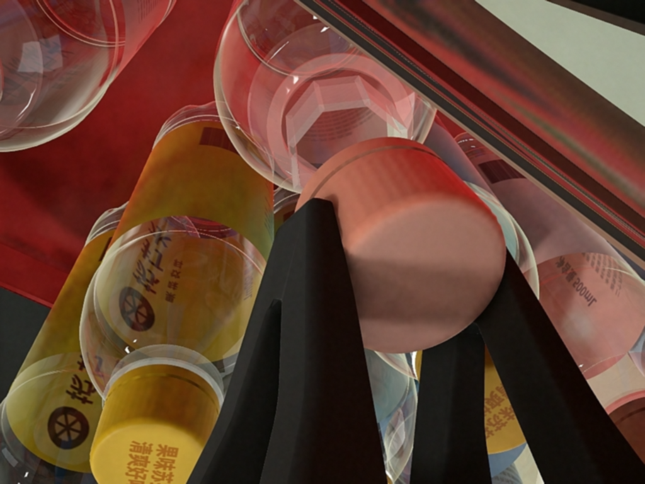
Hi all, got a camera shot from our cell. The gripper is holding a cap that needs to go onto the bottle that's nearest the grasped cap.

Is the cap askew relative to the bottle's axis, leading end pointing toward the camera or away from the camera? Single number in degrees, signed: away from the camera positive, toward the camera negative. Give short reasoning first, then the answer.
Leading end at (375, 216)
20 mm back along its center line: (422, 281)
If it were straight, that would be at (394, 276)
The difference has a component of 14.8 px away from the camera
At about 5.67 px/mm, that's 14.8 / 5.67 = 2.6 mm
Its tail end leans asin(2.6 / 20) = 7° that way, so its leading end points toward the camera
Answer: -7
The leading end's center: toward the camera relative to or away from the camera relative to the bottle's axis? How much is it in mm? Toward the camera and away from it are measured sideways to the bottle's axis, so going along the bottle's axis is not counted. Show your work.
Leading end at (375, 216), bottle at (349, 159)
Gap along the axis ≈ 15.5 mm
Pushed straight on, it lands at (364, 181)
Its miss has a component of 25.8 px away from the camera
Scale that way ≈ 4.8 px/mm
Offset = 25.8 / 4.8 = 5.4 mm
Answer: Away, 5.4 mm
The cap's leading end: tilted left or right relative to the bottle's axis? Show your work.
Leading end at (375, 216)
20 mm back along its center line: (422, 281)
If it were straight, that would be at (394, 276)
The difference has a component of 24.9 px right
At about 6.8 px/mm, that's 24.9 / 6.8 = 3.7 mm
Its tail end leans asin(3.7 / 20) = 11° that way, so its leading end points left
Answer: Left
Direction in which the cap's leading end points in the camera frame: [-0.28, -0.51, 0.81]
